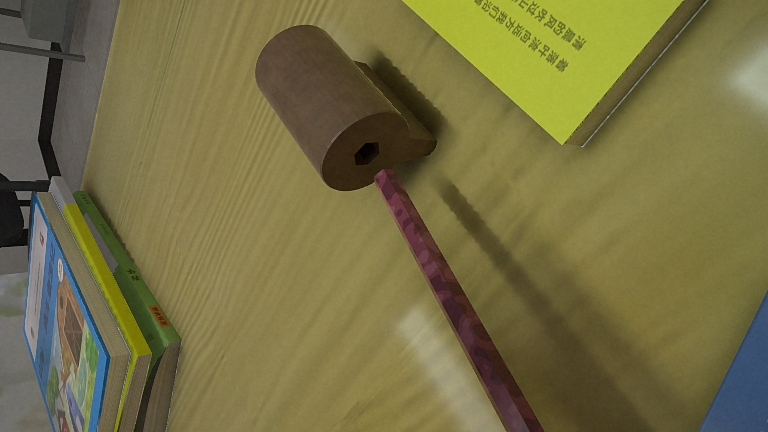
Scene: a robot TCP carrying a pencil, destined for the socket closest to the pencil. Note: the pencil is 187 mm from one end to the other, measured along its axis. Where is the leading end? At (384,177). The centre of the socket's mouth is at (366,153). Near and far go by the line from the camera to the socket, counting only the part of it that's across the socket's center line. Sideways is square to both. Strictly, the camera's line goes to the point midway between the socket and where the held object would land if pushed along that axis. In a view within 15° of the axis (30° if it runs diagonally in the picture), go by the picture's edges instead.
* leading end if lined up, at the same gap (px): (382,173)
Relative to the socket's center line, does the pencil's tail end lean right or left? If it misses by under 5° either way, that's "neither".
left
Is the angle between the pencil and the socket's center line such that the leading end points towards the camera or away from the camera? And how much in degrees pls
away, 8°
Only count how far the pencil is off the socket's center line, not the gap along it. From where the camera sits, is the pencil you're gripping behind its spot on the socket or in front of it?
Behind
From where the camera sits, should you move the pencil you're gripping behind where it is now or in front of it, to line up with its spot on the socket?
In front
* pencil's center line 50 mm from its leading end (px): (461,317)
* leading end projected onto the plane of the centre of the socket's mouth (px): (369,158)
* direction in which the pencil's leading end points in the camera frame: [-0.37, -0.71, 0.59]
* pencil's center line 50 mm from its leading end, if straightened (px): (489,309)
